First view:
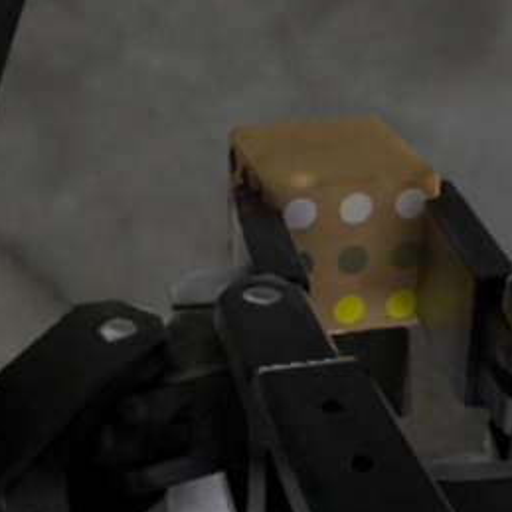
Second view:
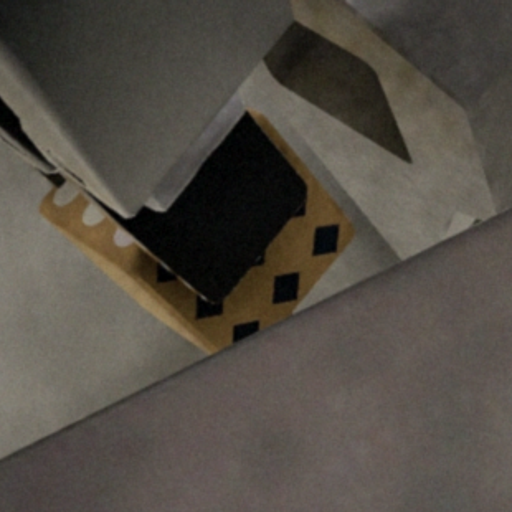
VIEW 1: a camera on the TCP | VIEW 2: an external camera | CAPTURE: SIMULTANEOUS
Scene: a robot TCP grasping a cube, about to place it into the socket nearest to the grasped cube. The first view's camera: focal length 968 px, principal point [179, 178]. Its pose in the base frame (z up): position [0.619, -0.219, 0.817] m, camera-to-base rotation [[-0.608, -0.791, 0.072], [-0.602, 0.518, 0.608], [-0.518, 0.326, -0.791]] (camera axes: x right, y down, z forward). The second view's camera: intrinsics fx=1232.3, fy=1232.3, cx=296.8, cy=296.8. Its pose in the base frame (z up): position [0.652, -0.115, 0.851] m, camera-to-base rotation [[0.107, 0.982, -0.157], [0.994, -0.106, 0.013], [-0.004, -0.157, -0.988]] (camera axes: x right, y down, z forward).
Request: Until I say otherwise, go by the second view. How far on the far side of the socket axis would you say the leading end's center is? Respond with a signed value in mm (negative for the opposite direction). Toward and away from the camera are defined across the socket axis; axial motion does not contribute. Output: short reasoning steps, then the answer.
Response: The second view: leading end at [259, 148], socket at [318, 74]
The first view: leading end at [320, 293], socket at [326, 360]
Let g be the gap along the axis, d the offset away from the second view's camera, and s the offset to the right in the second view
s ≈ 0.3 mm
In the second view it looks 14.3 mm out along the axis: 0.96 g + 0.27 d = 14.3
In the first view it looks -1.8 mm across the axis (right is positive): 0.55 d - 0.84 s = -1.8
Solving: g = 15.7 mm, d = -2.8 mm
Answer: -2.8
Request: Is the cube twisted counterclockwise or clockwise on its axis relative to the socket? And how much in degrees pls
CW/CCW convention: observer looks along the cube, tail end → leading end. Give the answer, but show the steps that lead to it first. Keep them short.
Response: Across its leading end, its midline runs from [206, 85] to [307, 204]
Matched to the socket, that would run from [230, 98] to [284, 191]
So it's rolled about 22° counterclockwise
Answer: Counterclockwise, 22°
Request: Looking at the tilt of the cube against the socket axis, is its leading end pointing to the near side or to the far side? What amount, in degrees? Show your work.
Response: If it were straight, the cube would be seen about 79° from end-on
It's seen about 78° from end-on
Its tail end leans 79 - 78 = 1° to the near side, so its leading end points to the far side
Answer: Far side, 1°
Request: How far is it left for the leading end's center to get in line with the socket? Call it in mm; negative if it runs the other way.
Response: 0.3
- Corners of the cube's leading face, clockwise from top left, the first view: [225, 264], [367, 250], [427, 327], [264, 345]
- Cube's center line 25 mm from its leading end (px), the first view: [327, 168]
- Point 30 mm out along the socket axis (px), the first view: [334, 217]
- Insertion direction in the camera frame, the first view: [0.01, 0.93, 0.38]
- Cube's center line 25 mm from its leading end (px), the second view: [153, 272]
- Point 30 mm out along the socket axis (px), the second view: [197, 220]
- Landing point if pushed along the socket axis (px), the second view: [323, 71]
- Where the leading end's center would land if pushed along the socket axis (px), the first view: [316, 366]
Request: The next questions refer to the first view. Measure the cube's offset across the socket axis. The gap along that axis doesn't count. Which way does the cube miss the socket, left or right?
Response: left
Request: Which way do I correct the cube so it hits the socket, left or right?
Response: right
